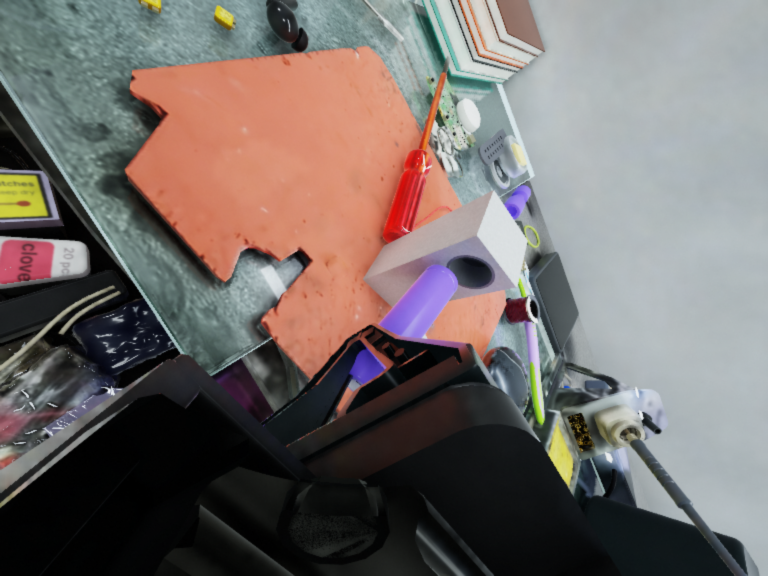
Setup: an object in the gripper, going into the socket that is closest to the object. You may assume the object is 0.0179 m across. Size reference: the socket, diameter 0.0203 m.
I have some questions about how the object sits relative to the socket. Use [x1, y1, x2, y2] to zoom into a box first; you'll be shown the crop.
[370, 220, 540, 390]
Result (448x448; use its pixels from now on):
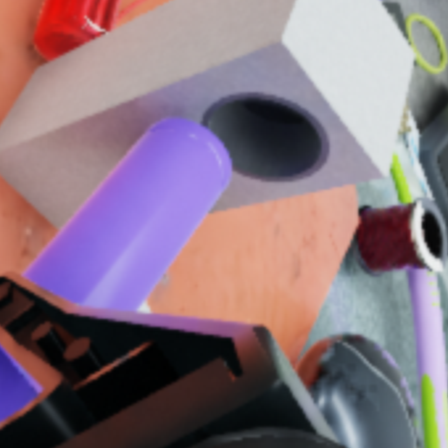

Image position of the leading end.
(189, 154)

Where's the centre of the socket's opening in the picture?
(262, 139)

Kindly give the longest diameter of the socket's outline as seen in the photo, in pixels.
116 px

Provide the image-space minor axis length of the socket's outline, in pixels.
75 px

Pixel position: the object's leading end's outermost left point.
(148, 132)

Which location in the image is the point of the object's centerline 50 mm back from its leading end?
(36, 347)

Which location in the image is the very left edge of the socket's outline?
(209, 120)

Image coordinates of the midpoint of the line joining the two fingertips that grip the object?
(21, 348)

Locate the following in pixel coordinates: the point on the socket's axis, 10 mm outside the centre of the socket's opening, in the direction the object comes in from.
(248, 180)

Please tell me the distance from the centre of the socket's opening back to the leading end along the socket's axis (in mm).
4.3 mm

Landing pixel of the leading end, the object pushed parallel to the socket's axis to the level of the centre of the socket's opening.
(196, 138)

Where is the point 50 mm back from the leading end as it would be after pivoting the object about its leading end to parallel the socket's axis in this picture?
(89, 390)

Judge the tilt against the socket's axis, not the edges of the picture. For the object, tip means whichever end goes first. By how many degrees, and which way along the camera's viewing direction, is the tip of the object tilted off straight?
5.1° away from the camera

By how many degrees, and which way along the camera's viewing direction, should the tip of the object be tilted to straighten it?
5.1° toward the camera

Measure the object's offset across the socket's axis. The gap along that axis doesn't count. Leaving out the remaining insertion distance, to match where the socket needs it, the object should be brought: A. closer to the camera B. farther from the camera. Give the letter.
A

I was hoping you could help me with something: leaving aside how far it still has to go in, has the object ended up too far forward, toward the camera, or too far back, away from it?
back

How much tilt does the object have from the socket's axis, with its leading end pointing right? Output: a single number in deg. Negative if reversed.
10.9
